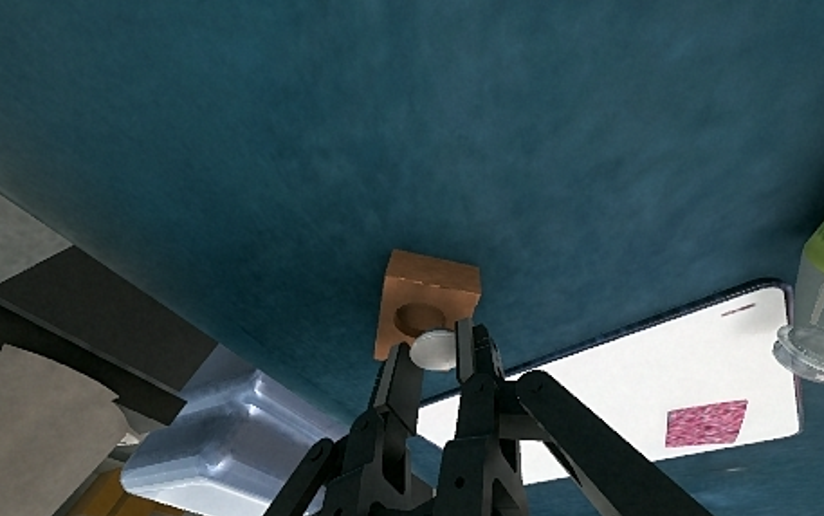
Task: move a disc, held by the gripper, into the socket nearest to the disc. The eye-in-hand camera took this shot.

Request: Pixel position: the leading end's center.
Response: (438, 339)
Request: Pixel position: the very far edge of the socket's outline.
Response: (418, 338)
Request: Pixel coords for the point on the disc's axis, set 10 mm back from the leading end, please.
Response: (439, 356)
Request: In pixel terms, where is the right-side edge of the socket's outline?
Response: (446, 324)
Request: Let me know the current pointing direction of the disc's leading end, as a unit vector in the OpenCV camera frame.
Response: [-0.08, -0.64, 0.76]
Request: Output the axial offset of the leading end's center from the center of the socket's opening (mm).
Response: 15.0 mm
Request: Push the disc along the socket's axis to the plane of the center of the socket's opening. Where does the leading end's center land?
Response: (440, 317)
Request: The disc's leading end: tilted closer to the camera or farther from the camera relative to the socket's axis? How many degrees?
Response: Closer, 1°
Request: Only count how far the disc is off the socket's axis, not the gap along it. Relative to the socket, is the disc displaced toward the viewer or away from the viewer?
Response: Toward the viewer
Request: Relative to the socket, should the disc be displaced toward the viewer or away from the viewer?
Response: Away from the viewer
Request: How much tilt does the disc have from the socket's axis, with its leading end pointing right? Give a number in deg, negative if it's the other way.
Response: -7
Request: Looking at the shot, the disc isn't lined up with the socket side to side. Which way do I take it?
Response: Left
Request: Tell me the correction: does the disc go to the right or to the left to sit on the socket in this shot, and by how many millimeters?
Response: To the left, 10.8 millimeters
